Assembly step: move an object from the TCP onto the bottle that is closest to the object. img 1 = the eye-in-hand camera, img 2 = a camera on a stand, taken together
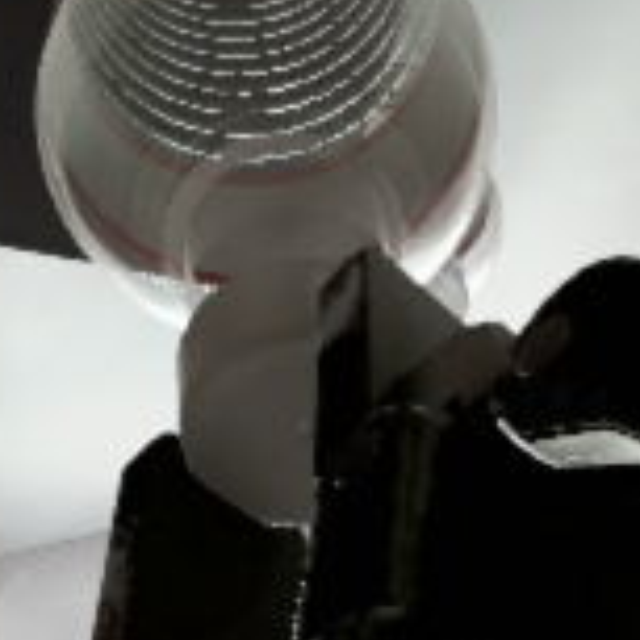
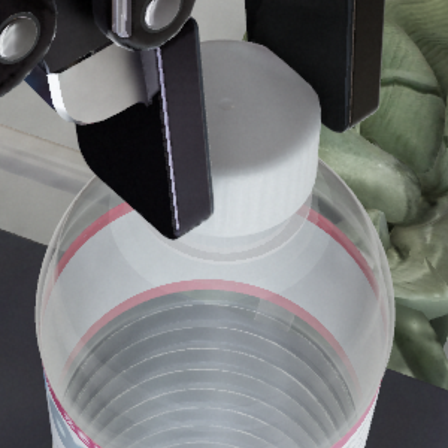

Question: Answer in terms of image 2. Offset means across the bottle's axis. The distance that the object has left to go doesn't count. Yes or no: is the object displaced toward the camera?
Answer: Yes
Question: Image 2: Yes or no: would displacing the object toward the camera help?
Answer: No
